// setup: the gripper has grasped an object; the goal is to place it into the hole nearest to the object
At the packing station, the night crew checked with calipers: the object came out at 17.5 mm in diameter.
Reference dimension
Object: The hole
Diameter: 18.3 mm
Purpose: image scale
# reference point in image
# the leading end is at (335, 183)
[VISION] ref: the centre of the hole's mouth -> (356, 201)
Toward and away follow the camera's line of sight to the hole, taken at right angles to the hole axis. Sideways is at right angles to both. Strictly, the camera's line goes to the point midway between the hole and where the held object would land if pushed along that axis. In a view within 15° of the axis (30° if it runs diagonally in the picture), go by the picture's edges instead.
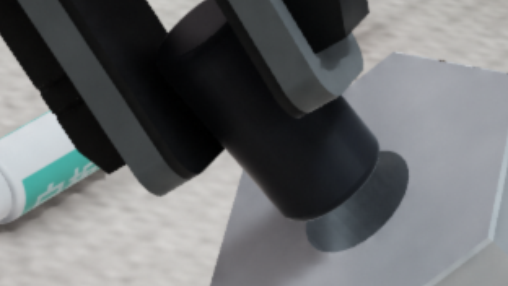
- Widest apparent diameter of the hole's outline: 126 px
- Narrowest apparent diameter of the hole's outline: 70 px
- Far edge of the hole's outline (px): (332, 176)
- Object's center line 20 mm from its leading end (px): (251, 83)
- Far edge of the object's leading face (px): (317, 166)
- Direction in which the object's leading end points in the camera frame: [0.59, 0.69, 0.41]
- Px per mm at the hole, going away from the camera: 3.9
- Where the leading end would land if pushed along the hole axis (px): (354, 202)
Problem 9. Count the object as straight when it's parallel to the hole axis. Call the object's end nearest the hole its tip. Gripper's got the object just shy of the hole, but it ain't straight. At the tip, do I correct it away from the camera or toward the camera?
Away
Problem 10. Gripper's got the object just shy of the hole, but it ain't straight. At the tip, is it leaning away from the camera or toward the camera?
Toward
